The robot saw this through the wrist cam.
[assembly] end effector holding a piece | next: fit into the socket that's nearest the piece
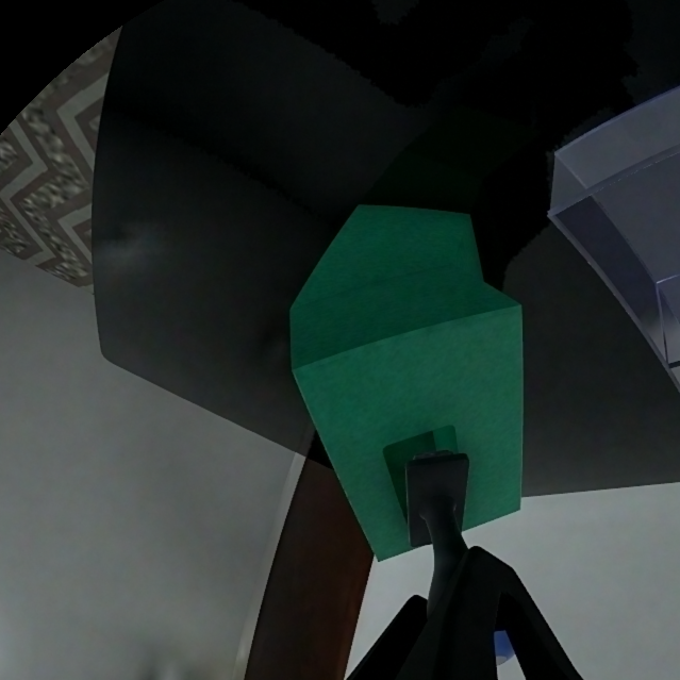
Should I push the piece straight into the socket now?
No. Tilt the piece's rear end 6° right, pivoting on its leading end. Turn it 9° counterclockwise, as seen from its rear end. Then push it straight in.

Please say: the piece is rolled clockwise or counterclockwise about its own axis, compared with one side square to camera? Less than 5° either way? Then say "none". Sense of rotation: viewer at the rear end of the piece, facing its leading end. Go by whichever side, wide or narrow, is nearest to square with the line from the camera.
Clockwise

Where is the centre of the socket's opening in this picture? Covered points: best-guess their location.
(429, 484)

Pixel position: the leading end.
(431, 489)

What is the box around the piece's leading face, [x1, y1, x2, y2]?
[411, 447, 452, 524]

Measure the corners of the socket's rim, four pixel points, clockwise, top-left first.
(381, 447), (454, 423), (466, 512), (409, 533)

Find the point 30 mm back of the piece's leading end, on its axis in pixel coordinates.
(454, 565)

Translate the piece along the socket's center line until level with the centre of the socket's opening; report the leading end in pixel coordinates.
(429, 484)
